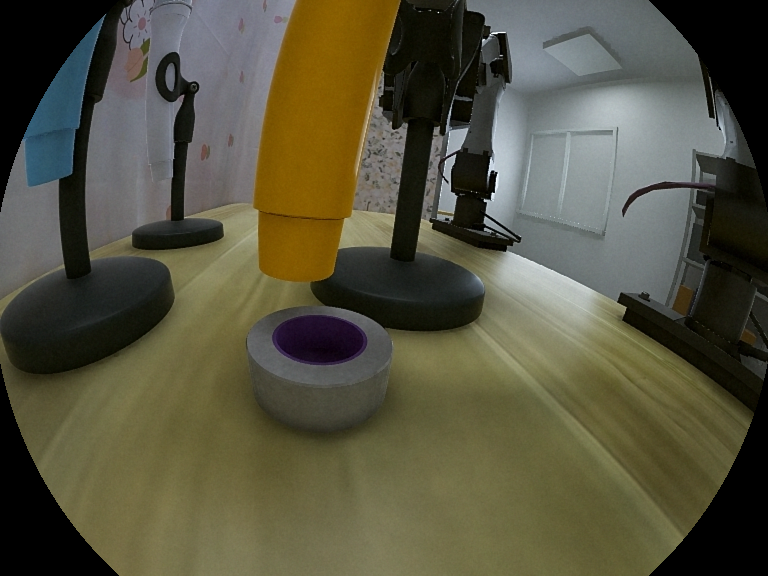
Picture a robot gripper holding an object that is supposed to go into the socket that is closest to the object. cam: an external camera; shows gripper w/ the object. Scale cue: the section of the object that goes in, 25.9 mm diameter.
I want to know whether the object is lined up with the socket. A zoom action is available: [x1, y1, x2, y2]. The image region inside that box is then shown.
[50, 0, 520, 470]
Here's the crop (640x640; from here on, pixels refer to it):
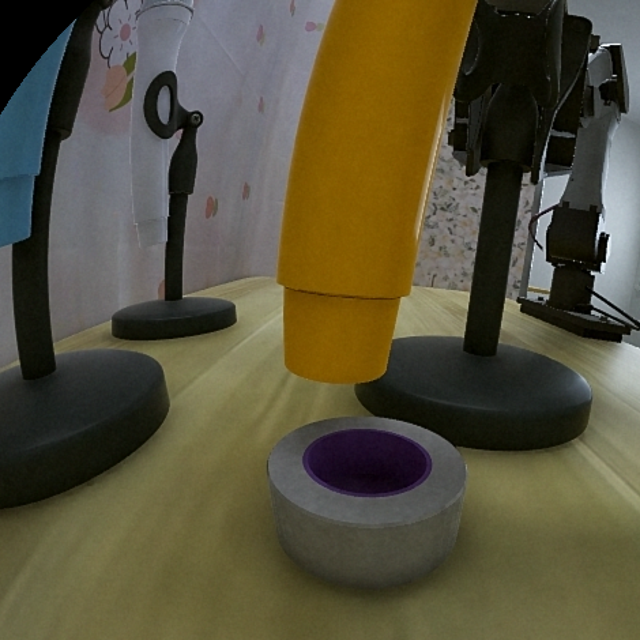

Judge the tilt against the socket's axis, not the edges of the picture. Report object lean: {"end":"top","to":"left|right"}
{"end":"top","to":"right"}

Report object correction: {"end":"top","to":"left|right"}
{"end":"top","to":"left"}

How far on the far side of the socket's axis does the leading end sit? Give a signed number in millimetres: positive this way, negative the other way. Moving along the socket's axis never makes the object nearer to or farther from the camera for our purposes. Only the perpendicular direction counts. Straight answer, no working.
13

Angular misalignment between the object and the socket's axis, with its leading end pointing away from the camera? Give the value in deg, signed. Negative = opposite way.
1
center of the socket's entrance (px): (367, 458)
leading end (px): (335, 366)
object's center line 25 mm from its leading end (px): (346, 258)
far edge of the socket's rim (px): (365, 430)
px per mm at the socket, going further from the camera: 2.3
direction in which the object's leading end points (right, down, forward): [-0.18, 0.92, 0.34]
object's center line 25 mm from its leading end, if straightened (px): (342, 258)
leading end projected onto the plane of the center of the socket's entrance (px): (334, 430)
